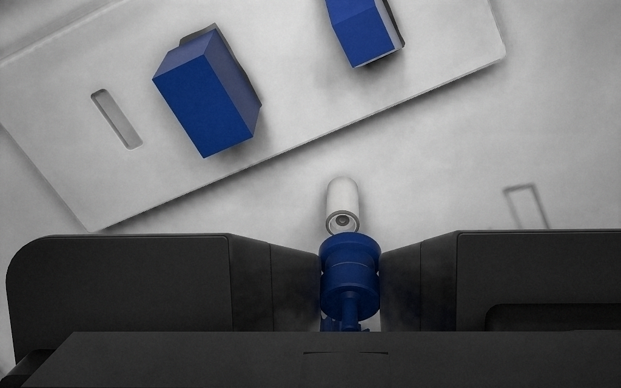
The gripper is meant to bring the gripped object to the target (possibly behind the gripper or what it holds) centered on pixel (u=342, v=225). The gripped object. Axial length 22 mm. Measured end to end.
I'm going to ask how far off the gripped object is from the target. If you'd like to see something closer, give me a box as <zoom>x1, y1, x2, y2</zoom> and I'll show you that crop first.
<zoom>260, 158, 490, 388</zoom>
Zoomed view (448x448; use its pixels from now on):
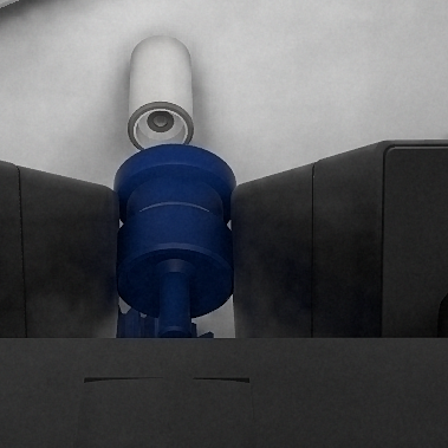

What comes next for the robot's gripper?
Swing the gripped object's back end 10.2 degrees to the near side, pivoting on its leading end. Shift the gripped object 1.7 mm left and 1.6 mm to the far side. Then push it straight on.
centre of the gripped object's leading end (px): (174, 183)
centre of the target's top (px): (160, 131)
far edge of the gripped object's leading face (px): (175, 224)
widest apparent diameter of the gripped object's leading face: 122 px
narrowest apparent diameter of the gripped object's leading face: 83 px
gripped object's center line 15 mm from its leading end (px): (174, 284)
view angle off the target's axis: 34.8 degrees
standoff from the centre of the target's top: 13.2 mm
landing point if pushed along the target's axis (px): (174, 120)
